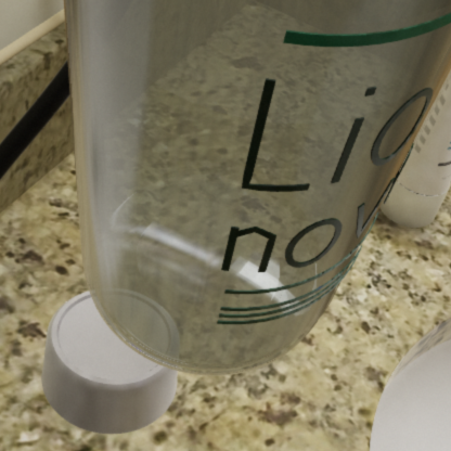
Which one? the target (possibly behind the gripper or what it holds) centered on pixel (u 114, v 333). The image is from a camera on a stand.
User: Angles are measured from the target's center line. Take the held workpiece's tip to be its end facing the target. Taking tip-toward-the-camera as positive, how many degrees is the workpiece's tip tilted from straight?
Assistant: -12 degrees
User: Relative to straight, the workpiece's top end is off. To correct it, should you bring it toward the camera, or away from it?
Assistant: away
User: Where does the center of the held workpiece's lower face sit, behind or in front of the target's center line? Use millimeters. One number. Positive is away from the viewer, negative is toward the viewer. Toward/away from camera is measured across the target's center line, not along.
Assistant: -2.6
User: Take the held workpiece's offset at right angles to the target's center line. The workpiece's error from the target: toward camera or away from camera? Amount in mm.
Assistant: Toward camera, 2.6 mm.
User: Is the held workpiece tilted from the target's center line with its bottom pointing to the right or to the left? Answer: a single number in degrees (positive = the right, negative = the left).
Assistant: 1
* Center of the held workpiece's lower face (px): [207, 269]
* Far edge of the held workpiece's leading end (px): [218, 175]
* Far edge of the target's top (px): [123, 286]
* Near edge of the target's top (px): [104, 385]
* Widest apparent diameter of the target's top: 131 px
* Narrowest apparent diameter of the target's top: 100 px
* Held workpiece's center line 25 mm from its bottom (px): [220, 204]
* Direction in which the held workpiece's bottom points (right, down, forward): [-0.15, 0.44, 0.88]
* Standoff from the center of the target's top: 31.5 mm
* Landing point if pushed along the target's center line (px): [189, 352]
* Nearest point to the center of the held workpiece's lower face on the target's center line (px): [122, 247]
